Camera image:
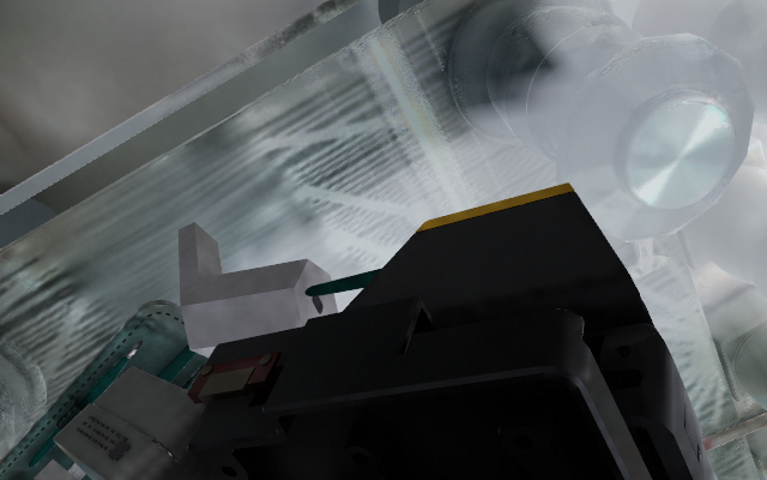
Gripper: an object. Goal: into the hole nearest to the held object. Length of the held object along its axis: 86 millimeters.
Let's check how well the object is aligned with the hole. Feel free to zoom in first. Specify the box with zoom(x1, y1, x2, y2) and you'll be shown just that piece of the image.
zoom(260, 230, 420, 390)
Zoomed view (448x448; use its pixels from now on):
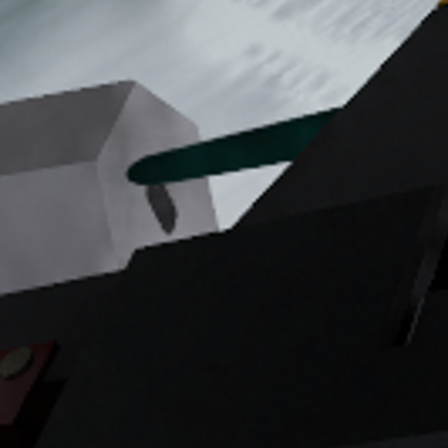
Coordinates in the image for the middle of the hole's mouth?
(161, 203)
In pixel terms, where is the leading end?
(131, 175)
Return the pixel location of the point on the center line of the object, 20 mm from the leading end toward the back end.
(282, 141)
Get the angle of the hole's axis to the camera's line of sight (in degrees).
61°
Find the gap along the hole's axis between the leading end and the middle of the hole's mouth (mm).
1.0 mm
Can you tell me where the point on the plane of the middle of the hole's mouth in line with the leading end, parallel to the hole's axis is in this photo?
(123, 176)
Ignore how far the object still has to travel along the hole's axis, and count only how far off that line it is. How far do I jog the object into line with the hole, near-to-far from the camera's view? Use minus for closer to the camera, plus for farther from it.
+7.4 mm
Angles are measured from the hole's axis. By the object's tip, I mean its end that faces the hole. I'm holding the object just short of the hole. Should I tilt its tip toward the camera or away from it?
Toward the camera.
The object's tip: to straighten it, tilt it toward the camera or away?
Toward, by 9°.
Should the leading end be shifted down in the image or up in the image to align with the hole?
Down
